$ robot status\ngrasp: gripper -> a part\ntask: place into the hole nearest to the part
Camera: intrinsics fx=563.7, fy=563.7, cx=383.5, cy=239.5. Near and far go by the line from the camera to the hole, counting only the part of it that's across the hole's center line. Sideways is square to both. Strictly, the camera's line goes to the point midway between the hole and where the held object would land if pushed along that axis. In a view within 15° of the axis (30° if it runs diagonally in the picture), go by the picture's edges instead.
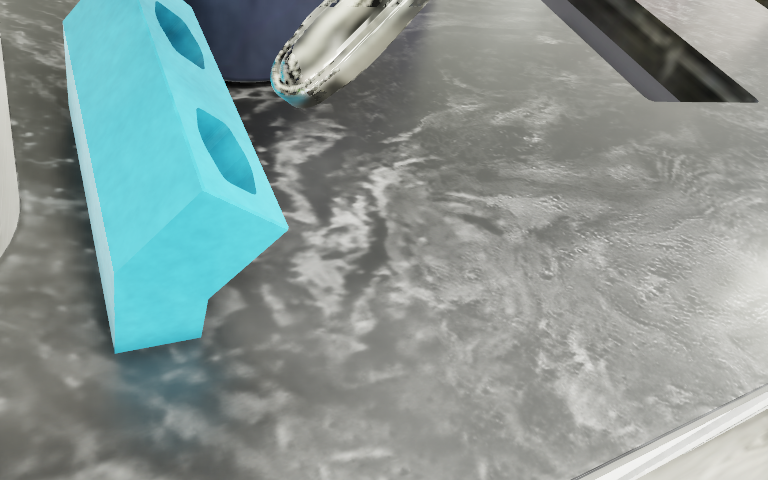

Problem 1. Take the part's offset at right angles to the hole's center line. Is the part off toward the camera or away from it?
away
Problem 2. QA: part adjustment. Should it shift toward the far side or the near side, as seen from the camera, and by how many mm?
Near side, 3 mm
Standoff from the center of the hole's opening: 18 mm
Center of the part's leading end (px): (280, 94)
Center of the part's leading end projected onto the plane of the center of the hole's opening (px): (227, 145)
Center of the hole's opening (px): (226, 150)
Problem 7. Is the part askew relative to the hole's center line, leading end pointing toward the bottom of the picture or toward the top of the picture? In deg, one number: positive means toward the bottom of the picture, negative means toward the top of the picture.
-1
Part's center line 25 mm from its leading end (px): (360, 19)
